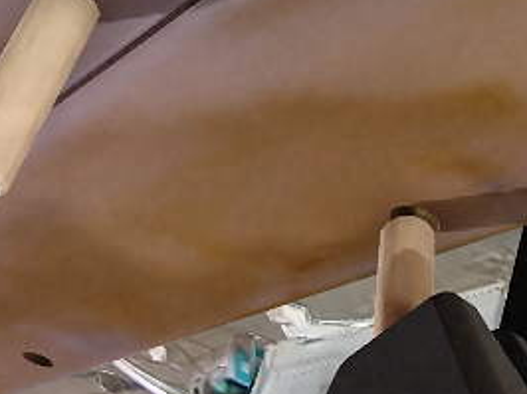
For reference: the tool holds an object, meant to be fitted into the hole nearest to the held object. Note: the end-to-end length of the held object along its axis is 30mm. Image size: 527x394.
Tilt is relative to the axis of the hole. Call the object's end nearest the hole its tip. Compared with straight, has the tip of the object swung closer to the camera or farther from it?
farther
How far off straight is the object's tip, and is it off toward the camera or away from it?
16.1°, away from the camera
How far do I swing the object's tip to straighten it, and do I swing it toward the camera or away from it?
16.1°, toward the camera
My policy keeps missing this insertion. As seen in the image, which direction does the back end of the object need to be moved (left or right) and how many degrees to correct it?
Left, 9.9 degrees
